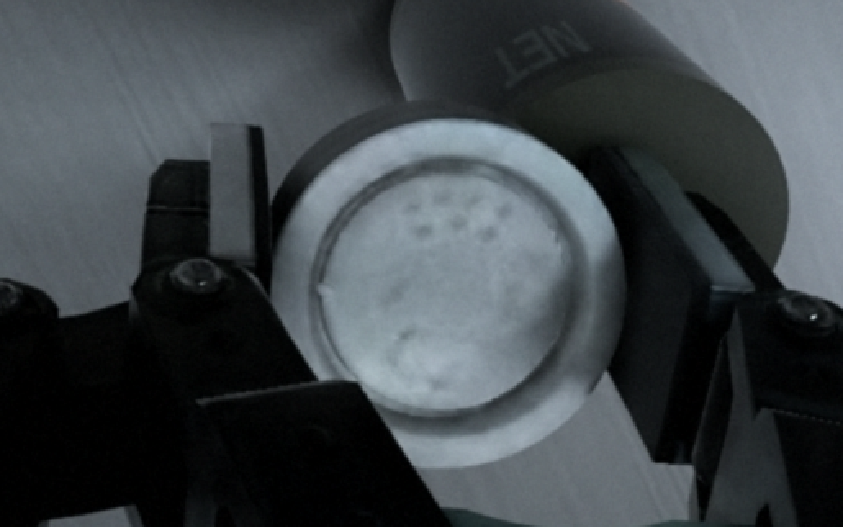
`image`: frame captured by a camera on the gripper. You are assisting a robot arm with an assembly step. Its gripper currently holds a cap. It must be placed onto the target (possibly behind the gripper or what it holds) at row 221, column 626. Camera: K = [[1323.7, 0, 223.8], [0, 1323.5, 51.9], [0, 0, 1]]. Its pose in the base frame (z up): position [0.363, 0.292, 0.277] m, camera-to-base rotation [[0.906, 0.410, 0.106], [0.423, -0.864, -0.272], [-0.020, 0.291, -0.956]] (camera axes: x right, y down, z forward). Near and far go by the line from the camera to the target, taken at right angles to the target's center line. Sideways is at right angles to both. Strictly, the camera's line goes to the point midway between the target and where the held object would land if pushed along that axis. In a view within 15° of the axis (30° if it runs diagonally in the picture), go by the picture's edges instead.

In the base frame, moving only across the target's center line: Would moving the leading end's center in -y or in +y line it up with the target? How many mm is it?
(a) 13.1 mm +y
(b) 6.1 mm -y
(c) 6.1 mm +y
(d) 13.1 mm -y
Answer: a
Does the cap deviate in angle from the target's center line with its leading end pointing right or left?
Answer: left
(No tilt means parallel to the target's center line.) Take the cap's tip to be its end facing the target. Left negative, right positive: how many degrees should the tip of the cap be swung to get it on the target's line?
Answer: 7°
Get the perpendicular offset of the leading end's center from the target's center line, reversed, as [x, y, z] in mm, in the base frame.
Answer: [22.8, 13.1, 0.0]
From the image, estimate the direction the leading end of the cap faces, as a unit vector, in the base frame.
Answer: [0.01, -0.16, -0.99]
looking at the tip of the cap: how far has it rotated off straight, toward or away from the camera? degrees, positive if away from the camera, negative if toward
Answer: +6°
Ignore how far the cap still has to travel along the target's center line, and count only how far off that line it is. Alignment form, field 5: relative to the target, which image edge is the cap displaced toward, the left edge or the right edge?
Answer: Left edge
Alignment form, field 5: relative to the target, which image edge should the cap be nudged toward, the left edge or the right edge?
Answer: Right edge
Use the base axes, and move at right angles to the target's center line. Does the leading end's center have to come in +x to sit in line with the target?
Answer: yes
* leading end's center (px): (425, 264)
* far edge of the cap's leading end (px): (495, 405)
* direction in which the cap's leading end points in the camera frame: [-0.05, -0.14, 0.99]
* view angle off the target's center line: 29°
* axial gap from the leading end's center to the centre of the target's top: 8.0 mm
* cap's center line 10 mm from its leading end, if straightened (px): (436, 303)
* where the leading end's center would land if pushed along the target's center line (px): (417, 236)
